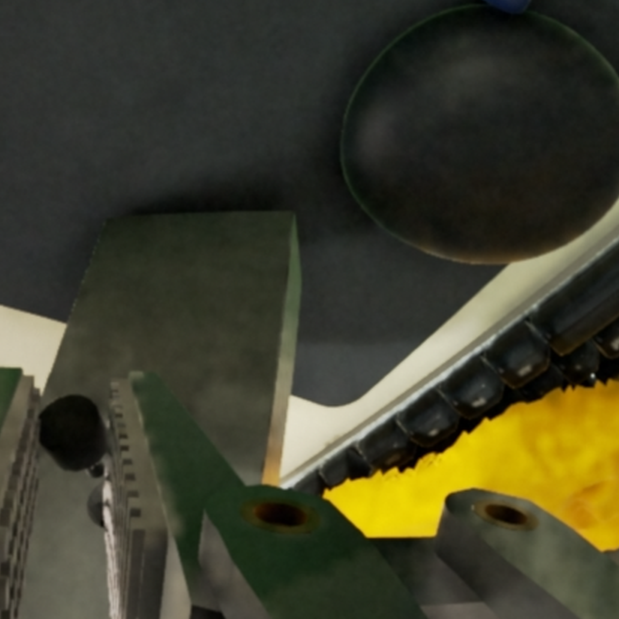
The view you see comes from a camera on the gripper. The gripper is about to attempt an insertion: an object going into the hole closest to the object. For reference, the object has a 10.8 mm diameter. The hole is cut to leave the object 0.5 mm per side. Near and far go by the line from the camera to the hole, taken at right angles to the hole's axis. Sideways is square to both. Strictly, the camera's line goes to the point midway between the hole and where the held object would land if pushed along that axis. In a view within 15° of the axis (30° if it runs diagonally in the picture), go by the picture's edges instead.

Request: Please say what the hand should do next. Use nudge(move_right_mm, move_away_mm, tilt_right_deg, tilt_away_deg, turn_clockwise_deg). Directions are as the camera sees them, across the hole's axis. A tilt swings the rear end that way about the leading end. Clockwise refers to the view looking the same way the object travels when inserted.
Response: nudge(-0.2, 4.8, 1, -1, 0)
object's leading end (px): (97, 471)
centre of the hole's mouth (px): (114, 502)
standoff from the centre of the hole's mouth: 19.8 mm
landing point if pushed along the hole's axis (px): (125, 519)
